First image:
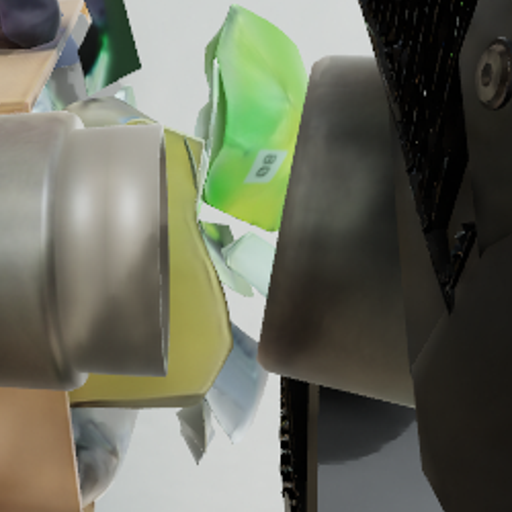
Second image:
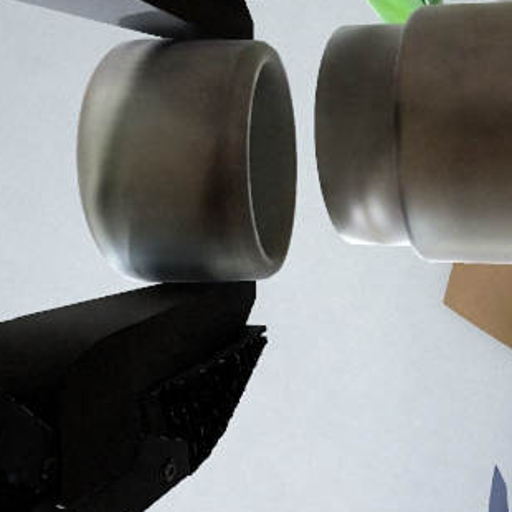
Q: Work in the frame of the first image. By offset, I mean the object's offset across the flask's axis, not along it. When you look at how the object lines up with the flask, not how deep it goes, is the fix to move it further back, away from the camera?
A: Yes

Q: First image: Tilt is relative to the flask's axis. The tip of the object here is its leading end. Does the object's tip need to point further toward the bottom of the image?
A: Yes

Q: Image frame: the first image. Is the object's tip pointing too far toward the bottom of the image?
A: No

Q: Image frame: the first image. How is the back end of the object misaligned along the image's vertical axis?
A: Tilted down

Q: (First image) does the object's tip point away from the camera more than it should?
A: yes

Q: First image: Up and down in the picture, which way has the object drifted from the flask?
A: Up

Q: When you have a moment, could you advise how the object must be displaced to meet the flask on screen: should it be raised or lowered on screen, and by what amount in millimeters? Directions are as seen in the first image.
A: Lowered, 7 mm

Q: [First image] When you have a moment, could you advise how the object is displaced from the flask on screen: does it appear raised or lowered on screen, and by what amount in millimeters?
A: Raised, 7 mm
